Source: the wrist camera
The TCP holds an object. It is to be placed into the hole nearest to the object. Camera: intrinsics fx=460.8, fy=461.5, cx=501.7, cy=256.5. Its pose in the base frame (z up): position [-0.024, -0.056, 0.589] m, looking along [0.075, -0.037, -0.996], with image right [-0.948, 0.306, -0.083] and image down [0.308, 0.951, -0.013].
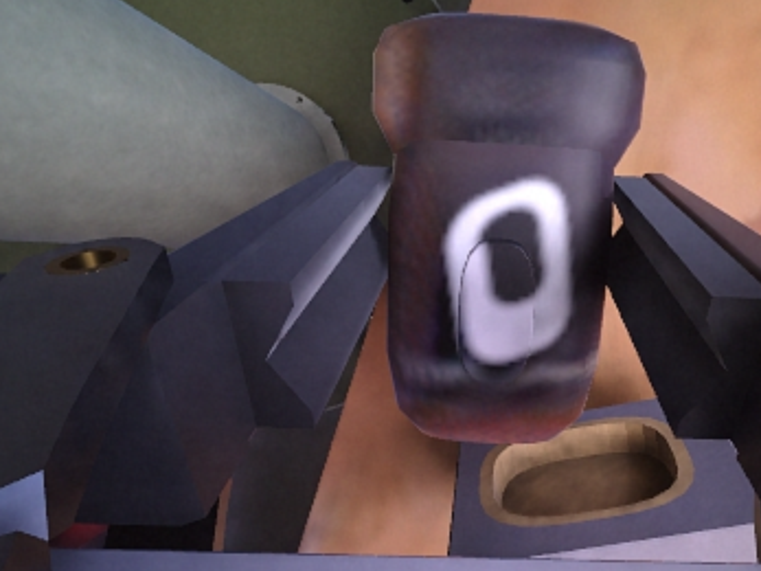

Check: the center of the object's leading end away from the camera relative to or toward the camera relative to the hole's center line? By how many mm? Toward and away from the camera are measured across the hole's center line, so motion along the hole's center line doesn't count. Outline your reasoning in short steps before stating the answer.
Leading end at [488, 427], hole at [581, 465]
Gap along the axis ≈ 15.6 mm
Pushed straight in, it lands at [501, 474]
Its miss has a component of 10.5 px away from the camera
Scale that way ≈ 3.2 px/mm
Offset = 10.5 / 3.2 = 3.3 mm
So: away, 3.3 mm
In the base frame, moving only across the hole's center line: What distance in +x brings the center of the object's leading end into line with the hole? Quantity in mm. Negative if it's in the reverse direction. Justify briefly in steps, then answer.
Move right ≈ 19.9 mm, along [-0.99, 0.08, -0.10]
Move away from the camera ≈ -3.3 mm, along [0.06, -0.40, -0.91]
x: 19.9 × -0.99 + -3.3 × 0.06 = -19.9 mm
So: -19.9
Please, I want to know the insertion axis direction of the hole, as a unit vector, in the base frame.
[0.11, 0.91, -0.39]
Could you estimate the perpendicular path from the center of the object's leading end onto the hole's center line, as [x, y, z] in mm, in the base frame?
[-19.9, 2.8, 1.0]
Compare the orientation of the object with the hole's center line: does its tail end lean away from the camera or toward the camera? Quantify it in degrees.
away, 9°
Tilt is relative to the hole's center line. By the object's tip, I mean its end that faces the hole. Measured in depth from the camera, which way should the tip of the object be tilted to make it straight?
Away from the camera
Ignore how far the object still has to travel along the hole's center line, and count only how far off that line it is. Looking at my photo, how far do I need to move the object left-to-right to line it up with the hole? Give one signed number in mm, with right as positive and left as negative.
+19.9 mm
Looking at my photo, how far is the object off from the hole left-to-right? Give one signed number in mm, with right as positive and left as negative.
-19.9 mm
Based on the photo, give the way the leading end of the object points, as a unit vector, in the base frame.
[0.37, 0.91, -0.20]
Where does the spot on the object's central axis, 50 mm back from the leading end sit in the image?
[500, 220]
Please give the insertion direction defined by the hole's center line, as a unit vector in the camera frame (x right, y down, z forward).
[0.21, 0.91, 0.36]
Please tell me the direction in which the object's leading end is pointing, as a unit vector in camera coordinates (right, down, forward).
[-0.06, 0.98, 0.19]
